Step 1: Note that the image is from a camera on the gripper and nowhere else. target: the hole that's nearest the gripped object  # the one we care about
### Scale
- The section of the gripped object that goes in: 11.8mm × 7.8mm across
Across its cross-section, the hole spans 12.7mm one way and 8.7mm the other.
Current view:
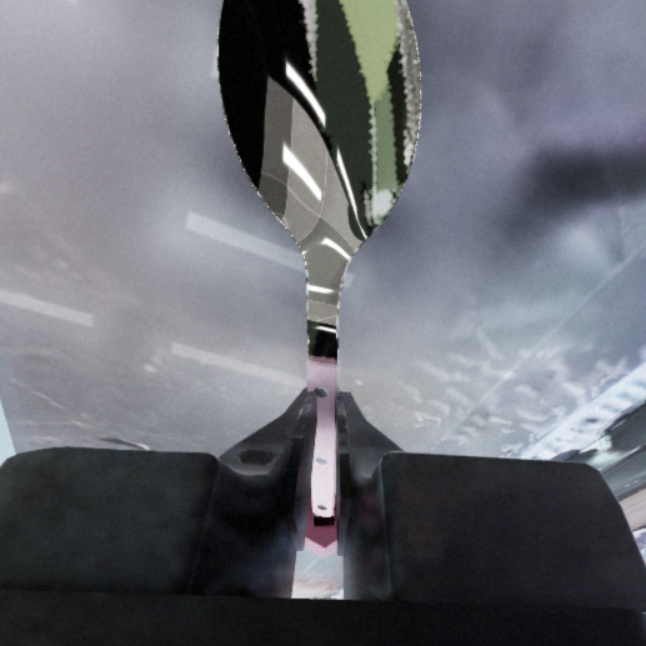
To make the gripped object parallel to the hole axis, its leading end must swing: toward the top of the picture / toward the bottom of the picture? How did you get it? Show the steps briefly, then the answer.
Leading end at x=323, y=510
50 mm back along its center line: x=323, y=462
If it were straight, that would be at x=322, y=482
The difference has a component of 21.1 px toward the top of the picture
At about 2.05 px/mm, that's 21.1 / 2.05 = 10.3 mm
Its rear end leans asin(10.3 / 50) = 12° that way, so its leading end points toward the bottom of the picture
So: Up
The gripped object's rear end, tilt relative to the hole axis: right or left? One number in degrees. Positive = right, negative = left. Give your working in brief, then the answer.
Leading end at x=323, y=510
50 mm back along its center line: x=323, y=462
If it were straight, that would be at x=322, y=482
The difference has a component of 0.9 px right
At about 2.11 px/mm, that's 0.9 / 2.11 = 0.4 mm
Its rear end leans asin(0.4 / 50) = 0° that way
So: 0
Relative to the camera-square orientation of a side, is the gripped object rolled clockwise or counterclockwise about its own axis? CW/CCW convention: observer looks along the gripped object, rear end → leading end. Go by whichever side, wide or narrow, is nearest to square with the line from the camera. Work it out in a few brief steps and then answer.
Across its leading end, its midline runs from x=316, y=509 to x=331, y=512
Square to the camera, that would run from x=316, y=510 to x=331, y=510
So it's rolled about 14° clockwise
So: Clockwise
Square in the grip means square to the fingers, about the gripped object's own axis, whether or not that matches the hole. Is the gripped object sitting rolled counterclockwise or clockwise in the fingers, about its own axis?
Clockwise
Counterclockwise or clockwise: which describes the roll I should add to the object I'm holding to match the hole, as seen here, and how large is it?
Counterclockwise, 15°.
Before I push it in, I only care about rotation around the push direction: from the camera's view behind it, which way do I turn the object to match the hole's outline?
Counterclockwise
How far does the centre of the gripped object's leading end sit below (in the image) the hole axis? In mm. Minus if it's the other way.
-3.7
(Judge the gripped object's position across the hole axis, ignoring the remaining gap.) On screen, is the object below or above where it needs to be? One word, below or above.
above
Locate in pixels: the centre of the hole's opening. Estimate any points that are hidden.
x=323, y=517
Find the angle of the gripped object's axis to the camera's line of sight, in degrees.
26
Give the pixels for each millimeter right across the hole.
1.7
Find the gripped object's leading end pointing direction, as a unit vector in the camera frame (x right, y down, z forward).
[-0.01, 0.71, 0.70]
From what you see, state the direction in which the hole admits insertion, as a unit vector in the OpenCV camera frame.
[-0.01, 0.56, 0.83]
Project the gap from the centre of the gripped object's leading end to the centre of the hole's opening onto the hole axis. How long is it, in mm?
Unclear when looking along the axis: probably 0 to 10 mm. A look from the side would settle it.
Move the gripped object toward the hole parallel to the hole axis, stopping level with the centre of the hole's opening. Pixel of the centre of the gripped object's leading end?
x=323, y=511
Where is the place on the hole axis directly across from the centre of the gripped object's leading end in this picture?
x=323, y=517
